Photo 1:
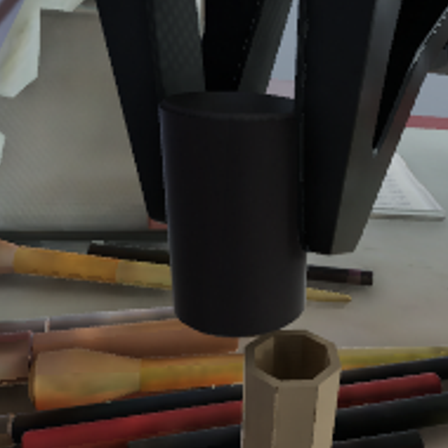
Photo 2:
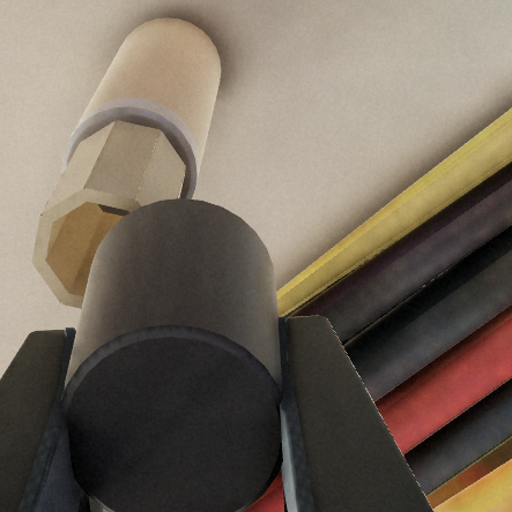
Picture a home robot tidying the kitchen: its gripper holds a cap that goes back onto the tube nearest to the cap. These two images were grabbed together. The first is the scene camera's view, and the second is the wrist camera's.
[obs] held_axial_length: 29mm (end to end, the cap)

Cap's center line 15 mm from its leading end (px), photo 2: (178, 352)
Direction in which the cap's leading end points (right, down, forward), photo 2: [0.04, -0.28, 0.96]

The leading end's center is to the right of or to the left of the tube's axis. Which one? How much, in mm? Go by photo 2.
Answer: Right, 9.2 mm

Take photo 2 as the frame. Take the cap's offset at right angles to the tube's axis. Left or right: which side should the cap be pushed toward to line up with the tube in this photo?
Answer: left
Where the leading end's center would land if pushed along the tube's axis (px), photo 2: (186, 264)
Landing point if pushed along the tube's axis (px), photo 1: (240, 333)
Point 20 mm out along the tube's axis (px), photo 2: (65, 336)

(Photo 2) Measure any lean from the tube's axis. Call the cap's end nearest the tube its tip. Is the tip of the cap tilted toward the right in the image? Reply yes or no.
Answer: no

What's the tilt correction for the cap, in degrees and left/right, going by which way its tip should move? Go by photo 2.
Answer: 4° right
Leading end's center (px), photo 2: (182, 282)
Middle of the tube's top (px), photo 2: (97, 252)
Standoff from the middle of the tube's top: 4.8 mm
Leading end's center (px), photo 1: (241, 306)
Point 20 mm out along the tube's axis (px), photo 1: (303, 228)
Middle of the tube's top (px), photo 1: (292, 356)
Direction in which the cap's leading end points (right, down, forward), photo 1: [-0.07, 0.91, 0.40]
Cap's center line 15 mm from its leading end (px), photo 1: (239, 208)
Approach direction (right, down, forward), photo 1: [-0.12, 0.89, 0.44]

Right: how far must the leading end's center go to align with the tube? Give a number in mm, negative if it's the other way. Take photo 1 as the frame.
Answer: +7.8

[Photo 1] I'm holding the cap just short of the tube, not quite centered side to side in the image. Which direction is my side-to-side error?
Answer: Leftward.
